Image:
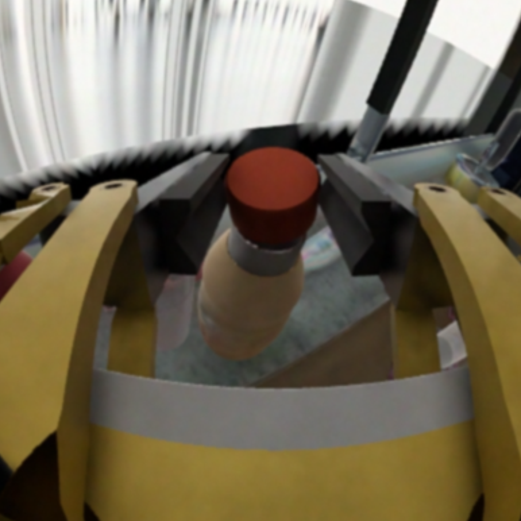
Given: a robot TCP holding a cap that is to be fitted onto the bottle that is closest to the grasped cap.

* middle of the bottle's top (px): [271, 223]
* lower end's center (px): [273, 207]
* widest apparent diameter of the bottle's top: 77 px
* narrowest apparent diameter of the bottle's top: 55 px
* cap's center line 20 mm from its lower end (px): [272, 175]
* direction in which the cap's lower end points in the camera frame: [0.03, 0.64, 0.77]
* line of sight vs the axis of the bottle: 44.6°
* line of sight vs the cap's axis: 40.9°
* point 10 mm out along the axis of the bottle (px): [276, 208]
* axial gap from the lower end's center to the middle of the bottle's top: 6.3 mm
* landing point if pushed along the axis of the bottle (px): [270, 216]
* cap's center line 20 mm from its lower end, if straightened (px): [284, 173]

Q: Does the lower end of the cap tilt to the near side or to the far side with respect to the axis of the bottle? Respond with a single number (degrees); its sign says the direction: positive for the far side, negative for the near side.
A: 8.4

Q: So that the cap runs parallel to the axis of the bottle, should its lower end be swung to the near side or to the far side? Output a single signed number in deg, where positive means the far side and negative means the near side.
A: -8.4

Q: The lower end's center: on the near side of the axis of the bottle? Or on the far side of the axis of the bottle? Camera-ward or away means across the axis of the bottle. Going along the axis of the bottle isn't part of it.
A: far side

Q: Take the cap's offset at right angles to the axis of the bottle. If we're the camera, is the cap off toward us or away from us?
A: away from us

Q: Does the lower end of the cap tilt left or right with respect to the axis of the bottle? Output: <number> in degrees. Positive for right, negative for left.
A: 12.3

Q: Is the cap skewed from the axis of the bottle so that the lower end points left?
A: no
